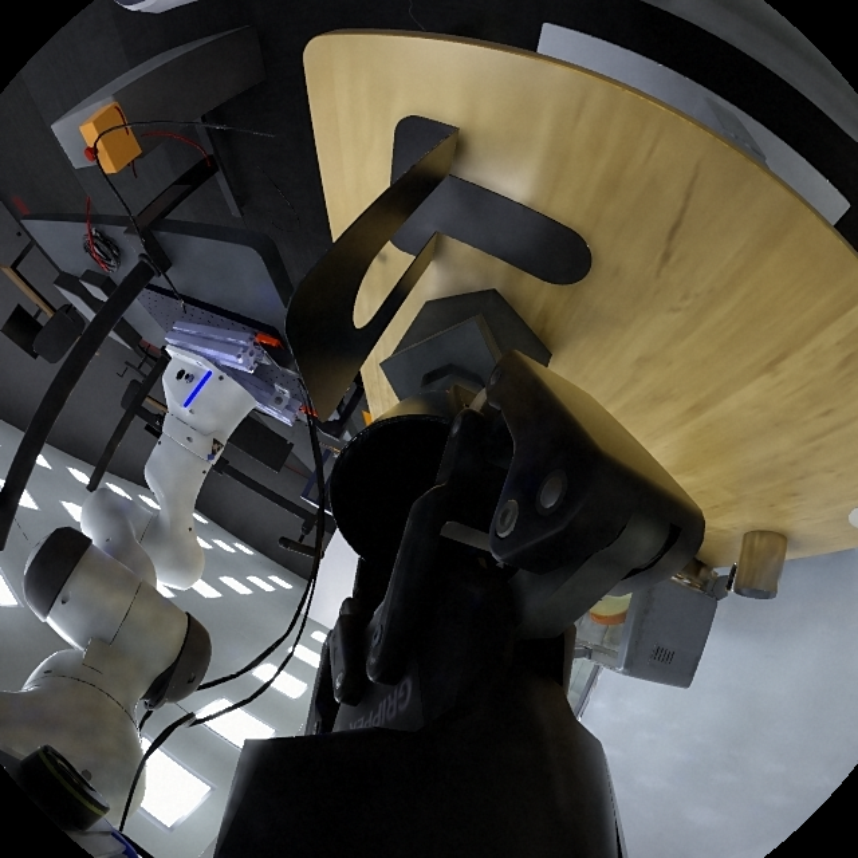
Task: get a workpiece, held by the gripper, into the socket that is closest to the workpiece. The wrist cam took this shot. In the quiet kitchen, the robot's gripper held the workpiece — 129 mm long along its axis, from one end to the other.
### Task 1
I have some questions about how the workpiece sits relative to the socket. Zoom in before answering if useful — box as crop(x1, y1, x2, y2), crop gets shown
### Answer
crop(290, 330, 550, 590)
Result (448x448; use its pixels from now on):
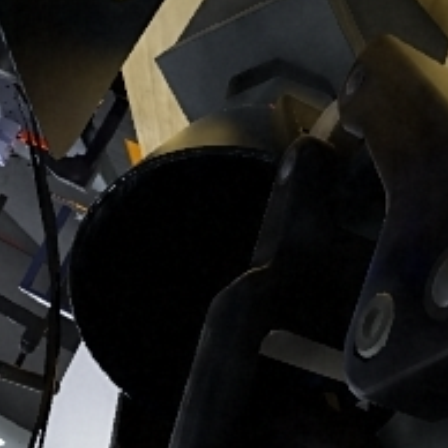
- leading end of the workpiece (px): x=282, y=143
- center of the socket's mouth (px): x=282, y=124
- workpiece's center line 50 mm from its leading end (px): x=268, y=187
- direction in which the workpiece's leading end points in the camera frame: [0.15, -0.33, 0.93]
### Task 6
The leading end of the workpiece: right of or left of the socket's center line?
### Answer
right
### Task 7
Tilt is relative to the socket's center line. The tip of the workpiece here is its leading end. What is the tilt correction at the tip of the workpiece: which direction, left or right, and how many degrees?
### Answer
Right, 9.8°
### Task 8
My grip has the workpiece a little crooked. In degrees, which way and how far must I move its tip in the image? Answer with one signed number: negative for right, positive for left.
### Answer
-9.8°
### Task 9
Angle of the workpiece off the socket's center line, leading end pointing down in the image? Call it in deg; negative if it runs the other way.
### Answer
8.8
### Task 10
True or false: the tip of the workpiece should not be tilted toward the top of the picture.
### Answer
False
